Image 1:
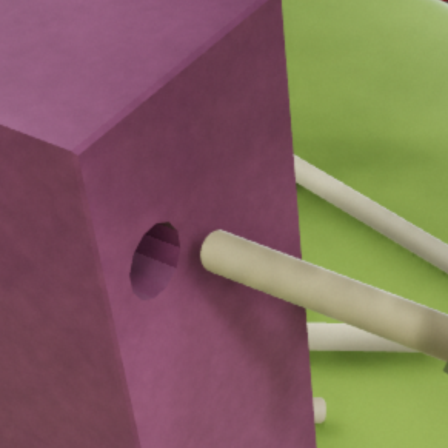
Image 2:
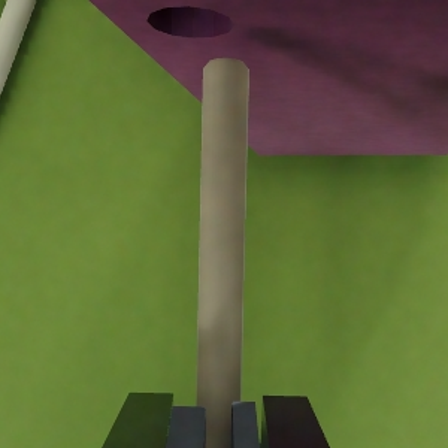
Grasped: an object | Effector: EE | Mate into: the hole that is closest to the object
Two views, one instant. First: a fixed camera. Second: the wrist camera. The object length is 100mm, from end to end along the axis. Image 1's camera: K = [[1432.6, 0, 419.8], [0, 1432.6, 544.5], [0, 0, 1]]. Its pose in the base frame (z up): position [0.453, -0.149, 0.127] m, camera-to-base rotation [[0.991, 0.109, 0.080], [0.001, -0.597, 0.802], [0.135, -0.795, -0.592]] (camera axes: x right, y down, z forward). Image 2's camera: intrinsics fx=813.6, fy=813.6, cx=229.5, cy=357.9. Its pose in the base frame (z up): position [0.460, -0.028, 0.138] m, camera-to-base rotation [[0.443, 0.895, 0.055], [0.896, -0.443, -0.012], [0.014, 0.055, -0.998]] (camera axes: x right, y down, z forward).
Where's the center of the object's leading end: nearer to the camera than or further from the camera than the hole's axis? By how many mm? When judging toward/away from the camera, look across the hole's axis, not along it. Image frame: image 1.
2 mm further
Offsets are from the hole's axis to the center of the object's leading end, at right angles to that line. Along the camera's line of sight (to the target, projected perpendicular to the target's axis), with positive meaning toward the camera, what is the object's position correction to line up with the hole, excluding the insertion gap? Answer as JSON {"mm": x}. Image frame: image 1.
{"mm": 2}
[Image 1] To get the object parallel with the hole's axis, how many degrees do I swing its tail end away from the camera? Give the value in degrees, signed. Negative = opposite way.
-1
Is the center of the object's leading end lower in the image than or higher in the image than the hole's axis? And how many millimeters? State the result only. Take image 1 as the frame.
3 mm higher
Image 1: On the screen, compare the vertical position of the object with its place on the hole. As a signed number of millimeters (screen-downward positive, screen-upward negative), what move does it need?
+3 mm
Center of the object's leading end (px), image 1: (210, 248)
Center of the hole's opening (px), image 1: (155, 261)
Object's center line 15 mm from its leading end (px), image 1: (340, 297)
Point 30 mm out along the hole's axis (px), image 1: (418, 366)
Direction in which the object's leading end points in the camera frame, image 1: [-0.88, -0.38, 0.30]
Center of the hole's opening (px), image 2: (190, 23)
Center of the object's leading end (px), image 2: (226, 63)
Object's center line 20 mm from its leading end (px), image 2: (221, 284)
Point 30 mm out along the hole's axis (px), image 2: (177, 346)
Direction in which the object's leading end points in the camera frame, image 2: [0.02, -1.00, -0.06]
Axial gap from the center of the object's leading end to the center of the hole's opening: 4 mm
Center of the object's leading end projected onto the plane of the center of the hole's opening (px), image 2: (228, 18)
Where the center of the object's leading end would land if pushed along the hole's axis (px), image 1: (177, 235)
